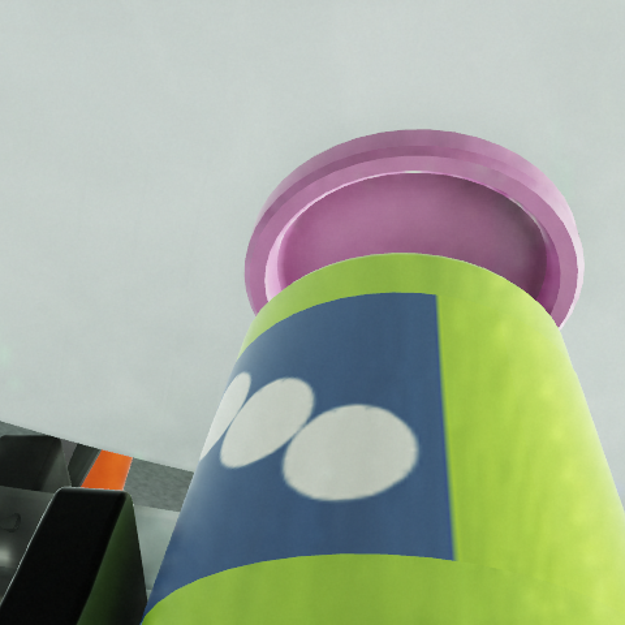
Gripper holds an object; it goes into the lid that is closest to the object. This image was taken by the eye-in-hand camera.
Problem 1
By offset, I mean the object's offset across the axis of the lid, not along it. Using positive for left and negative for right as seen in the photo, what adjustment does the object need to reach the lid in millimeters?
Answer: -1 mm

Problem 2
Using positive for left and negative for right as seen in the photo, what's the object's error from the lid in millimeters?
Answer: +1 mm

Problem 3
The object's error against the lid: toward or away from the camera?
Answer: Toward

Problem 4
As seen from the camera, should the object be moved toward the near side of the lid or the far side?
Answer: far

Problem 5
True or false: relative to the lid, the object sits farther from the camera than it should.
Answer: False
